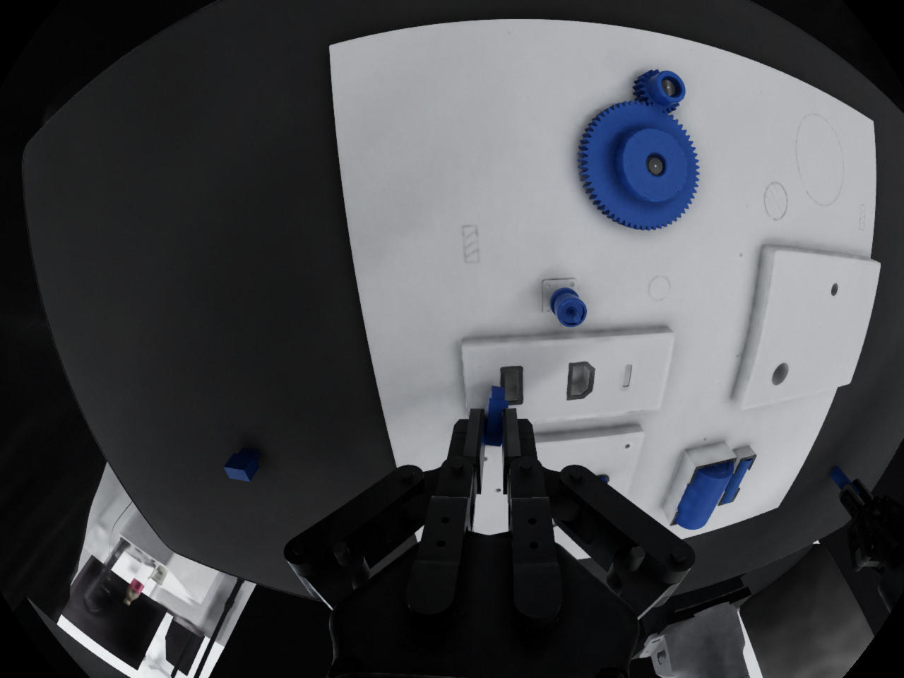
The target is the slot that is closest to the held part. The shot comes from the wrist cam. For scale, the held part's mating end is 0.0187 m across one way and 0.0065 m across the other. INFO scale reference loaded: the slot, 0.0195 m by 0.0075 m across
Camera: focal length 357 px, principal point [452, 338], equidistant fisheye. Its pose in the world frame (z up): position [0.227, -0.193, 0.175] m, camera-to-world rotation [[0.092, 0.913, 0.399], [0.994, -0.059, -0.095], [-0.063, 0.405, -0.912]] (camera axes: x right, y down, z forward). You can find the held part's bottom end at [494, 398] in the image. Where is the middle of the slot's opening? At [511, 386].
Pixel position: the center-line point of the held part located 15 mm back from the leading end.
[493, 421]
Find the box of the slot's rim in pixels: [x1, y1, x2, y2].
[504, 369, 518, 402]
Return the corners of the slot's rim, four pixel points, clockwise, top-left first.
[504, 370], [518, 369], [518, 401], [505, 402]
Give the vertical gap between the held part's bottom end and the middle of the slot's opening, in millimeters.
5.0
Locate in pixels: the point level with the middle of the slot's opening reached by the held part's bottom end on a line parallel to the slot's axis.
[493, 393]
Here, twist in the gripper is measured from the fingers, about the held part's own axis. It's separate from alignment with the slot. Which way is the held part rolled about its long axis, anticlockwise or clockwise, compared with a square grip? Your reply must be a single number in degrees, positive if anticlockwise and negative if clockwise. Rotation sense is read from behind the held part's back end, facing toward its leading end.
-13.3
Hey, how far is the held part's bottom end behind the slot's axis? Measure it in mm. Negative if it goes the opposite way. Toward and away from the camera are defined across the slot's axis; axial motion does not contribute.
2.9
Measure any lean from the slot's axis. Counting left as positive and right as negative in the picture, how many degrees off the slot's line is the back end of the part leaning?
4.3°
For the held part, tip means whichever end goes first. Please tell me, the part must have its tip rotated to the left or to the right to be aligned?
To the left.
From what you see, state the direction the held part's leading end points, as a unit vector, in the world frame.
[-0.25, 0.06, -0.97]
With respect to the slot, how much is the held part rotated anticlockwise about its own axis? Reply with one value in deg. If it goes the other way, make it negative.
-14.2
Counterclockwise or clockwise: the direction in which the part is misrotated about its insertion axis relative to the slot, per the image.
clockwise
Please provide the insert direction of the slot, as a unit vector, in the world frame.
[0.00, 0.00, -1.00]
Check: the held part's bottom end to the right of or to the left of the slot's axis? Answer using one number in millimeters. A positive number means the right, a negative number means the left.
-9.8
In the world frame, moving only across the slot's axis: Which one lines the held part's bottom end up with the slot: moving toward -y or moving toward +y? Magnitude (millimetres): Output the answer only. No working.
9.6 mm +y
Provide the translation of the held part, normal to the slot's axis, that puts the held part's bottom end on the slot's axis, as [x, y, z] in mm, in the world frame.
[-3.6, 9.6, 0.0]
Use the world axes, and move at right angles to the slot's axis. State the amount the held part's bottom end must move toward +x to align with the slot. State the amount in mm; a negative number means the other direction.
-3.6
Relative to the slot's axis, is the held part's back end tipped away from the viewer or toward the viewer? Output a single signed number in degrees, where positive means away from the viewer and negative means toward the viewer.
14.4
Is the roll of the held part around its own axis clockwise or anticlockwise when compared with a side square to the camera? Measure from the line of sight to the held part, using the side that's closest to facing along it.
Clockwise
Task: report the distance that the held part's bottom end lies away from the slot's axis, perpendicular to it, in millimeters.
10.2
